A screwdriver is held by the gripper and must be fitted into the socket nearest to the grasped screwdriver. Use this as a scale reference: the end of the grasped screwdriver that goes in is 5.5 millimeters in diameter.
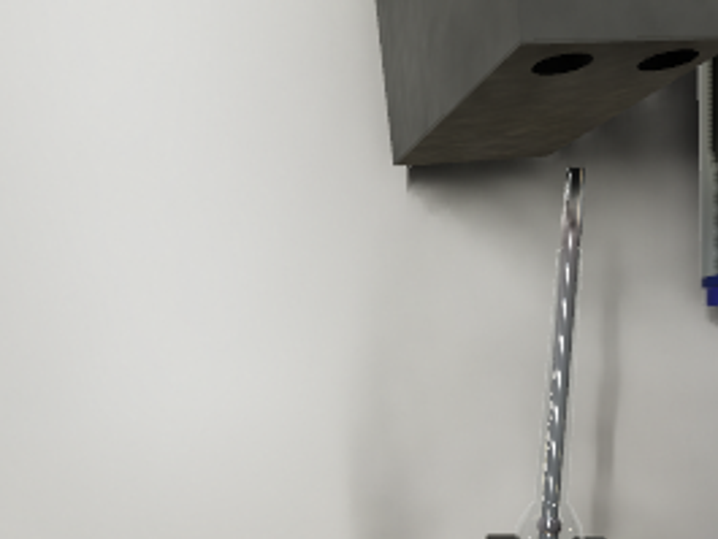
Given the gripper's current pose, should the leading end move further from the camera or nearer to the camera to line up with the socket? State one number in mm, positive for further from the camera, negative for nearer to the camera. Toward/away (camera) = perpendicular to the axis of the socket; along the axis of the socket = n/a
-2.2
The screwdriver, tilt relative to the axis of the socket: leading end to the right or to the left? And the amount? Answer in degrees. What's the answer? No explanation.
8 degrees right
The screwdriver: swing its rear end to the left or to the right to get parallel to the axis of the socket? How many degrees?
8 degrees right
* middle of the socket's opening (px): (562, 64)
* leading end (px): (576, 168)
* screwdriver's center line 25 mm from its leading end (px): (565, 313)
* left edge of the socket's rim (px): (531, 70)
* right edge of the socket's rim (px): (593, 58)
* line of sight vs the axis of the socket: 75 degrees
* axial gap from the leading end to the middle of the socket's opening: 16.2 mm
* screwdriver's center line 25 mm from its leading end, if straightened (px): (582, 312)
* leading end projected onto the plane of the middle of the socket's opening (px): (571, 66)
